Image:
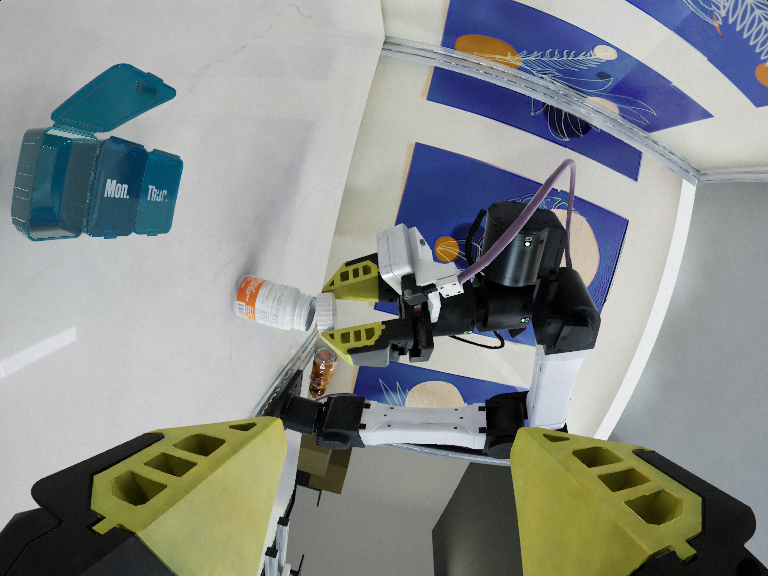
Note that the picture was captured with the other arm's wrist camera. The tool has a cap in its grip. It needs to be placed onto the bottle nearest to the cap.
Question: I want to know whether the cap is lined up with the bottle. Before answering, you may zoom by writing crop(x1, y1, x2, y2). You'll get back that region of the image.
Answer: crop(270, 270, 370, 370)
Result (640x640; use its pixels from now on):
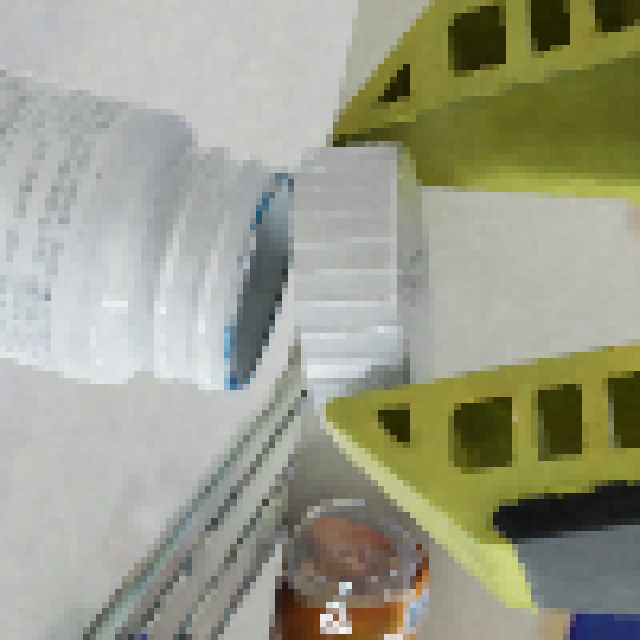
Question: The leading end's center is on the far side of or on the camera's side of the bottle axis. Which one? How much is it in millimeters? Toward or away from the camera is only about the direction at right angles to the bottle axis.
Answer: Unclear from this view: probably between 4.0 mm to the camera's side and 17.0 mm to the far side. A closer look or another angle would help.
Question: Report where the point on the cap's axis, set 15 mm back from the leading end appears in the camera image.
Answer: (414, 280)
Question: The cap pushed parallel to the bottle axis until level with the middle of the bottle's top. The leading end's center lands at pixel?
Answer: (266, 273)
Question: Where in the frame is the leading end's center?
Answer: (316, 287)
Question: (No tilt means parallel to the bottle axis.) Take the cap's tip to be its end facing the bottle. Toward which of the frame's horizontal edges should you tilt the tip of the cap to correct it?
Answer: Toward the top edge
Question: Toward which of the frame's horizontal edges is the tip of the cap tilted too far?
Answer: Toward the bottom edge
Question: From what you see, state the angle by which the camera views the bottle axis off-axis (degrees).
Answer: 78.5 degrees
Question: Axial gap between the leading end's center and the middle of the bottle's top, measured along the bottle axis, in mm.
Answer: 8.1 mm
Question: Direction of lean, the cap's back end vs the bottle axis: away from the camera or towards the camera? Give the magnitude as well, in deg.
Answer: 0.0 degrees
